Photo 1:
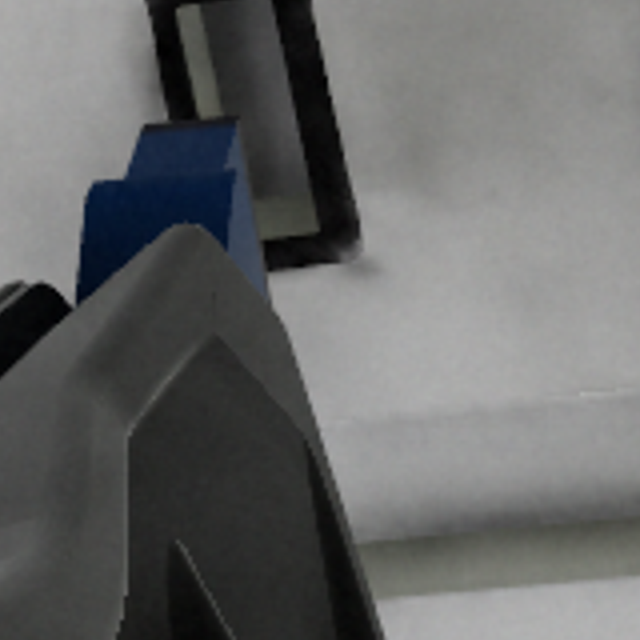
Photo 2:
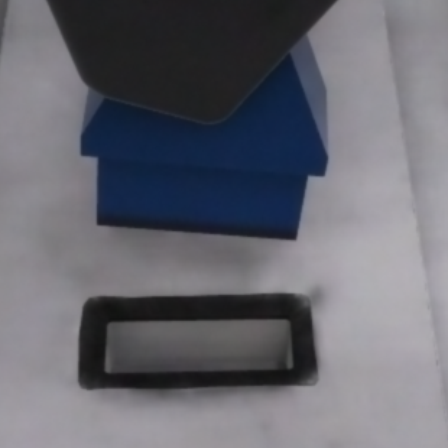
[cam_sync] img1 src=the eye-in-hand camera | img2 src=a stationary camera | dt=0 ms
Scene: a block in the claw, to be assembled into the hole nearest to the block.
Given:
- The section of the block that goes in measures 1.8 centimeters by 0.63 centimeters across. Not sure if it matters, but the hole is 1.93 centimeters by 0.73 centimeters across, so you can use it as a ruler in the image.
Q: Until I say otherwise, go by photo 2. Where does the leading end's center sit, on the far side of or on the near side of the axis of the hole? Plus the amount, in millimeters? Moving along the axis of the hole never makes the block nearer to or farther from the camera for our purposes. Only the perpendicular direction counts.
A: far side, 0.5 mm
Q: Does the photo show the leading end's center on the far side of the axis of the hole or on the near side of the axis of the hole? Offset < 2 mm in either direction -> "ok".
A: ok
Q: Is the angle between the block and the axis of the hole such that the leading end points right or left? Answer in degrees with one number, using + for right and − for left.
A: -4
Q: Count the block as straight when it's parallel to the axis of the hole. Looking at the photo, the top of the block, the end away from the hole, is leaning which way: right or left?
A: right
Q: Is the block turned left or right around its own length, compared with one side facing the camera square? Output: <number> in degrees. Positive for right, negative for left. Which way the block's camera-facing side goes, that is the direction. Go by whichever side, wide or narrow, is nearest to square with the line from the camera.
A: 1
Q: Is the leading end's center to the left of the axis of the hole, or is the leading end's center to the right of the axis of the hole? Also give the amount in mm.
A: 0.0 mm
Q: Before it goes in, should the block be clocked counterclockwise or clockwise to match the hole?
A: counterclockwise
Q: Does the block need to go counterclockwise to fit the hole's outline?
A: Yes
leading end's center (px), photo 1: (213, 242)
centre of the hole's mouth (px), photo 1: (247, 123)
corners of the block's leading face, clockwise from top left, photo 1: (141, 124), (238, 115), (281, 357), (189, 363)
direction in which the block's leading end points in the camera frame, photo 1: [0.16, -0.47, 0.87]
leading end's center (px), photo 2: (199, 207)
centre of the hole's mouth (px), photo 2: (200, 343)
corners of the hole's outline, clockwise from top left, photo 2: (107, 317), (290, 314), (294, 369), (103, 374)
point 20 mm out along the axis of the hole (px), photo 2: (199, 213)
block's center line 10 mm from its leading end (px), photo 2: (207, 130)
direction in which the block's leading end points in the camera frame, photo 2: [-0.20, 0.67, 0.71]
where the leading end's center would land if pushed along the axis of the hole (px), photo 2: (199, 339)
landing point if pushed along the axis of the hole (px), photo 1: (254, 122)
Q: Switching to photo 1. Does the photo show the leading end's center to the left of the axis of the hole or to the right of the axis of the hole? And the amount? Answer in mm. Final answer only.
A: right, 0.4 mm
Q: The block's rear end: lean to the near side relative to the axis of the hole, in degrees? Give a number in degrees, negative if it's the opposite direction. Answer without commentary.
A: -3
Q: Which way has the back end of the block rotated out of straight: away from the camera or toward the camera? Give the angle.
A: Away from the camera, 3°
